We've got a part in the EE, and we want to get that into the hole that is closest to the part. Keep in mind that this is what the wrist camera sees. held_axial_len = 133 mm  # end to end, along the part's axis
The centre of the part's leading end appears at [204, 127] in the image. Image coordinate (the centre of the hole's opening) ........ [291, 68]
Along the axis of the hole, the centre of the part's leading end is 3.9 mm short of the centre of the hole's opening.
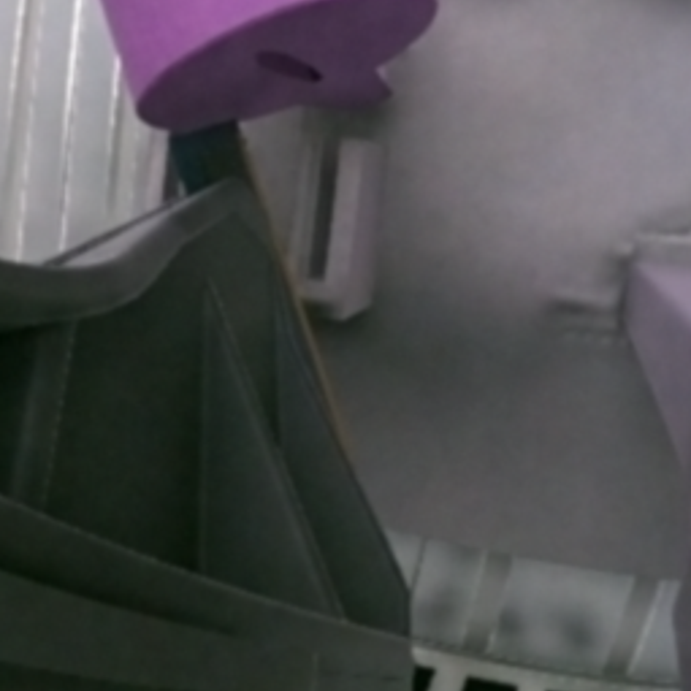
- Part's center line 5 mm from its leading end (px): [214, 154]
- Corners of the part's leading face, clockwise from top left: [166, 139], [173, 136], [236, 117], [229, 120]
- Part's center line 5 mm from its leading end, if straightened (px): [213, 153]
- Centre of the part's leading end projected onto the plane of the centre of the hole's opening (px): [197, 107]
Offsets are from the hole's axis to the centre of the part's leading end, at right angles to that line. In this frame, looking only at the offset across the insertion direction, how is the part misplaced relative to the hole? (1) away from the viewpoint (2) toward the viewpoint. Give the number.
1
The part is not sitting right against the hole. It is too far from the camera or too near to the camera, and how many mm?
Too far from the camera, by 3 mm.
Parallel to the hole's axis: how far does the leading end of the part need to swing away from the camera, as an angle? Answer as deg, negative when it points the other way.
13
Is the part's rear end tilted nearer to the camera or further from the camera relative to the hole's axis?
Further
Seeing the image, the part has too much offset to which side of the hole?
The left
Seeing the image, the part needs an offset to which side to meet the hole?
The right
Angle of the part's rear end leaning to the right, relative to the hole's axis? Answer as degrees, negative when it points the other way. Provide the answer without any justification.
0
